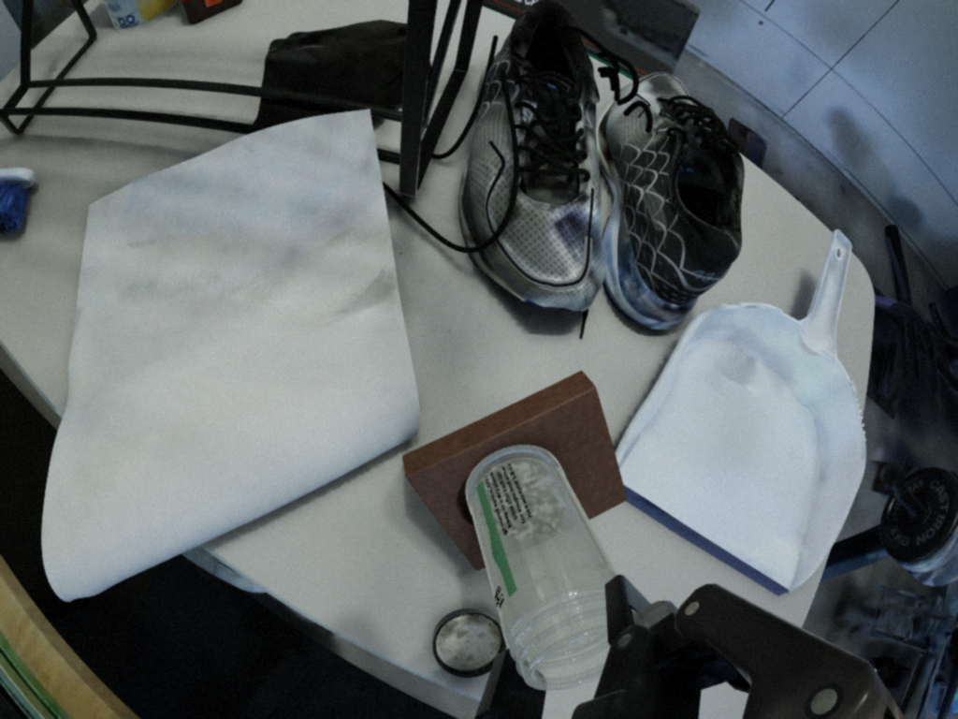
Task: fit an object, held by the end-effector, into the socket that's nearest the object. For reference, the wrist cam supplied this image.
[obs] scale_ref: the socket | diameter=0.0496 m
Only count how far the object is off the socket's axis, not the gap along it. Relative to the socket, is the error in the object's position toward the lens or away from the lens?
Toward the lens

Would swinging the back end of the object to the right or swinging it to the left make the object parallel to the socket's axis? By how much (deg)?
Right, 1 degree

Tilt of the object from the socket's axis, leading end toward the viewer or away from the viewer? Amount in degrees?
Away, 2 degrees

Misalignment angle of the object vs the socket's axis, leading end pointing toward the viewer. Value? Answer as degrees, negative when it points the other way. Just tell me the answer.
-2
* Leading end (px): (513, 483)
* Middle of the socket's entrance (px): (505, 495)
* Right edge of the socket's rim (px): (551, 476)
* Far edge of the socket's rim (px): (517, 524)
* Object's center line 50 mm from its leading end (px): (544, 559)
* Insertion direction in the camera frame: [-0.22, -0.44, 0.87]
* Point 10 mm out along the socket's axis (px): (510, 508)
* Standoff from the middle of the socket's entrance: 2.0 mm
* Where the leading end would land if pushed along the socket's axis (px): (512, 480)
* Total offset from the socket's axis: 9.8 mm
